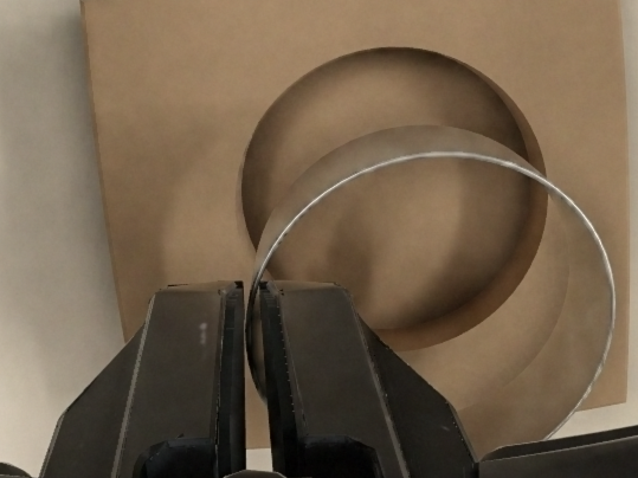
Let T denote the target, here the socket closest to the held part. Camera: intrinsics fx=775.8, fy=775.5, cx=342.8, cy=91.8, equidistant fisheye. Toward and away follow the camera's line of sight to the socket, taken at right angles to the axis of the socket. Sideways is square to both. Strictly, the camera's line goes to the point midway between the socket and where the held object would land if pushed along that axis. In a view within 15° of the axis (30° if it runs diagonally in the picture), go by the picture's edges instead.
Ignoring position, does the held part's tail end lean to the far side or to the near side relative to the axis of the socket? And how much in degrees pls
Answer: far side, 3°
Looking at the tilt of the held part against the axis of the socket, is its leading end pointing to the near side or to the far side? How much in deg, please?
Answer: near side, 3°
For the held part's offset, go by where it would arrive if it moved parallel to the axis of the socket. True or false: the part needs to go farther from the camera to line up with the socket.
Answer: False
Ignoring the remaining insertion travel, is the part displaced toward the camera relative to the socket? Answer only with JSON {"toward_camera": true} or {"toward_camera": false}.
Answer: {"toward_camera": false}
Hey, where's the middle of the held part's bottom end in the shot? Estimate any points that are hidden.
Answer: (417, 284)
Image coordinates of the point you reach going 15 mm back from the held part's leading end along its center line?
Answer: (434, 328)
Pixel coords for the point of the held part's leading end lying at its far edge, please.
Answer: (468, 409)
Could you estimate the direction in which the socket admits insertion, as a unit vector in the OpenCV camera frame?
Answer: [-0.03, -0.08, 1.00]
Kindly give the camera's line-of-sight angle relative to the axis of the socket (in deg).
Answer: 14°
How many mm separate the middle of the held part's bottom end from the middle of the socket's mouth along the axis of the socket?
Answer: Can't tell exactly from nearly end-on: probably 1 to 14 mm. A side view would help.
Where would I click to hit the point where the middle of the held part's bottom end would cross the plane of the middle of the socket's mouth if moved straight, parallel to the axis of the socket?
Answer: (407, 259)
